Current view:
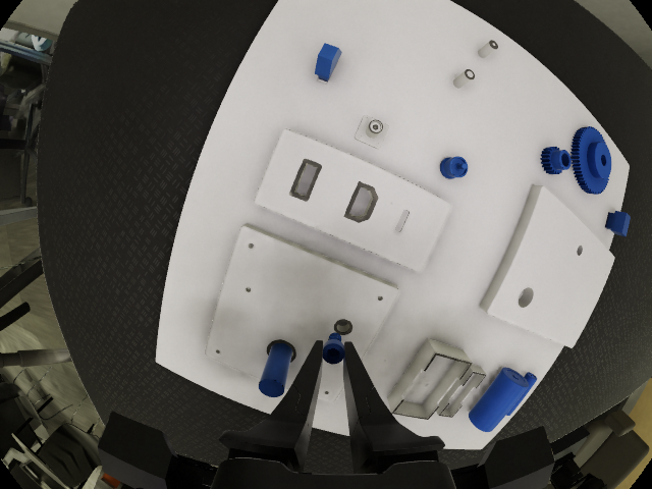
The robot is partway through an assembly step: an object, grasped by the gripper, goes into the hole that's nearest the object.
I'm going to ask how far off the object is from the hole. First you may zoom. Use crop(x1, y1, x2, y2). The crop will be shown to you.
crop(270, 290, 380, 400)
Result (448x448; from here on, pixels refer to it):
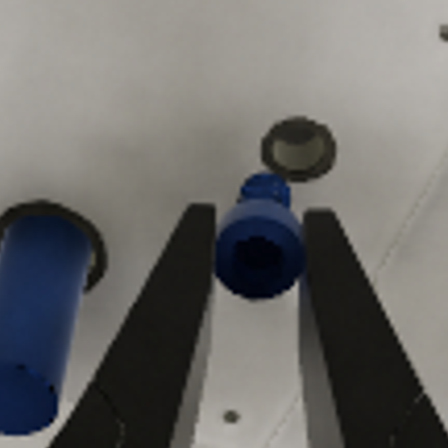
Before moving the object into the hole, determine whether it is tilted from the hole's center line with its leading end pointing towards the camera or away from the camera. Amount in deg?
13.1° away
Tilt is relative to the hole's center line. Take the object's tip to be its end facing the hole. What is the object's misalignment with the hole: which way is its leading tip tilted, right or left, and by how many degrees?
Right, 2.5 degrees
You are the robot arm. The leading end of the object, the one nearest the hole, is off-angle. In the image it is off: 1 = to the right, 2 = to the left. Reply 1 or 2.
1
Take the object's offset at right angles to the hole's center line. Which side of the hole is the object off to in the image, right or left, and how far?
Left, 6 mm
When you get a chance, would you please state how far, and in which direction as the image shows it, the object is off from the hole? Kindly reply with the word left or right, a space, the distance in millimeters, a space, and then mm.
left 6 mm
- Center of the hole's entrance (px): (298, 150)
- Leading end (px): (265, 194)
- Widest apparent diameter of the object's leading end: 52 px
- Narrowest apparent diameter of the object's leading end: 47 px
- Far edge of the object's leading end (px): (266, 218)
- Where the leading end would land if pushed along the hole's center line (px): (264, 167)
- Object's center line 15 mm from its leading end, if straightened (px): (267, 246)
